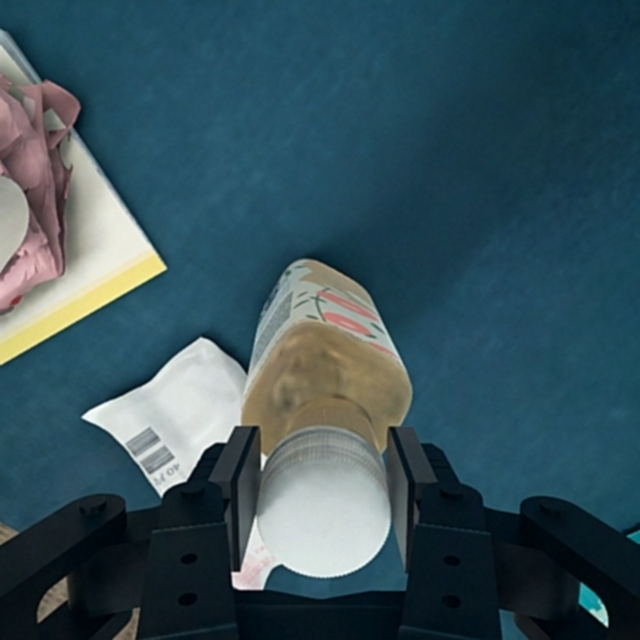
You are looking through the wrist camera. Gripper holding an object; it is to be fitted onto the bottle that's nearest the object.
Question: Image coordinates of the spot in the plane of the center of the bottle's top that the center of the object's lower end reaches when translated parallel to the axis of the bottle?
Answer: (322, 466)

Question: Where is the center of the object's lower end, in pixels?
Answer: (323, 484)

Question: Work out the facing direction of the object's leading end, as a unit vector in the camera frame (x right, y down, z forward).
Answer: [0.01, -0.20, 0.98]

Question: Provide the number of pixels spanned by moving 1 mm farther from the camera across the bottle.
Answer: 2.7

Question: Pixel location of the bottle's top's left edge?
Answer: (283, 478)

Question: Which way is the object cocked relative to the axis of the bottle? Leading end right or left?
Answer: right

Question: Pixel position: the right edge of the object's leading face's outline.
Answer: (387, 478)

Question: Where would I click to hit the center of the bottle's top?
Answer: (333, 472)

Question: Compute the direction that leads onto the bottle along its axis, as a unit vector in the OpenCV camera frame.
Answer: [-0.04, -0.30, 0.95]

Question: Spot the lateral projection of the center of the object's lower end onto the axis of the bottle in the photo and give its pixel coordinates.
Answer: (335, 490)

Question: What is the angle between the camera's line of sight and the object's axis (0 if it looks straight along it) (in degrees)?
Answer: 29 degrees

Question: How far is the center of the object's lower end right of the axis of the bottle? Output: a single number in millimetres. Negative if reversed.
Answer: -3.4

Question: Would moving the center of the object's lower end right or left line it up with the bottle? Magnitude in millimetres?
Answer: right, 3.4 mm

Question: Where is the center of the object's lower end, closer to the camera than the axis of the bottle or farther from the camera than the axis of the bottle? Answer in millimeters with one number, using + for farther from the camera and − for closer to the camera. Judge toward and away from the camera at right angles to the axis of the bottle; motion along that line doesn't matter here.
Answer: -2.7

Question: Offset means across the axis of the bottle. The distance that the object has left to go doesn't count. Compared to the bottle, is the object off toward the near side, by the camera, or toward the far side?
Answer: Toward the near side, 2.7 mm.

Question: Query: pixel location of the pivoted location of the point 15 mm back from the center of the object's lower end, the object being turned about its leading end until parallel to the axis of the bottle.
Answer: (326, 517)

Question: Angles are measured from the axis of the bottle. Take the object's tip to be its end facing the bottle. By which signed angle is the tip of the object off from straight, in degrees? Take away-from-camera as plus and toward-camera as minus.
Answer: +6°

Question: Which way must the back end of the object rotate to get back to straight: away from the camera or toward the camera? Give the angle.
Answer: Away from the camera, 6°
